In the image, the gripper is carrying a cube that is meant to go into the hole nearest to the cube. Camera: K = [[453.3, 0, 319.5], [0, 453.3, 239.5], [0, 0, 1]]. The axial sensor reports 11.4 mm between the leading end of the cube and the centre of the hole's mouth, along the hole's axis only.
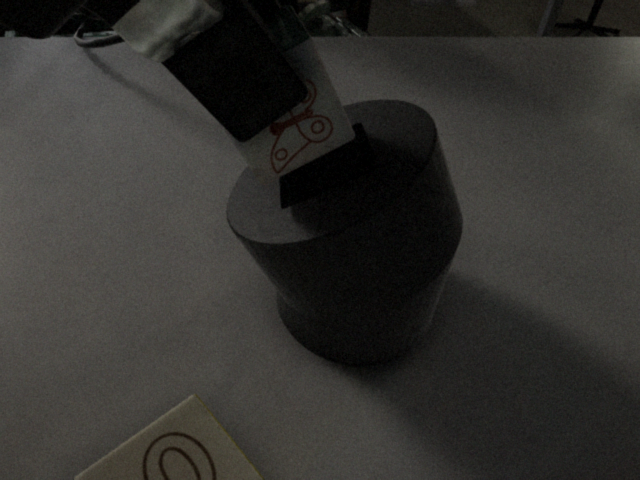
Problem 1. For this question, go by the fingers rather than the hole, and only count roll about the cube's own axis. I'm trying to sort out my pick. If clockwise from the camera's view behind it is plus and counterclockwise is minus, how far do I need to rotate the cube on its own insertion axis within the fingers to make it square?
6°
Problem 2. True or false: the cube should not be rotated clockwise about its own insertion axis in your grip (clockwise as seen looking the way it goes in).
False
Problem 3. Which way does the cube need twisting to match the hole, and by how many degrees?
Clockwise, 5°
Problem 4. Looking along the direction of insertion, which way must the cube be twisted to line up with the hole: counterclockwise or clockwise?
clockwise
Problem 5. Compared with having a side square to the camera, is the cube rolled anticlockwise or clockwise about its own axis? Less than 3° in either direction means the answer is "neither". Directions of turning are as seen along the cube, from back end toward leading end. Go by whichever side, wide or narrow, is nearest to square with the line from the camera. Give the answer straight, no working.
Clockwise
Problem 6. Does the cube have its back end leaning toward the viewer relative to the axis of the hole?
Yes
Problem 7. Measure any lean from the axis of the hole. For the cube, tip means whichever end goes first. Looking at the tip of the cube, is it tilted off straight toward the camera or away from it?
Away
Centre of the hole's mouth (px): (323, 162)
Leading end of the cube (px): (299, 137)
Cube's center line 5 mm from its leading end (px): (291, 124)
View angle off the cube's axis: 60°
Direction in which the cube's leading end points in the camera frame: [0.40, 0.62, 0.68]
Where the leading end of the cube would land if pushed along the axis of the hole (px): (314, 167)
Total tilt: 6°
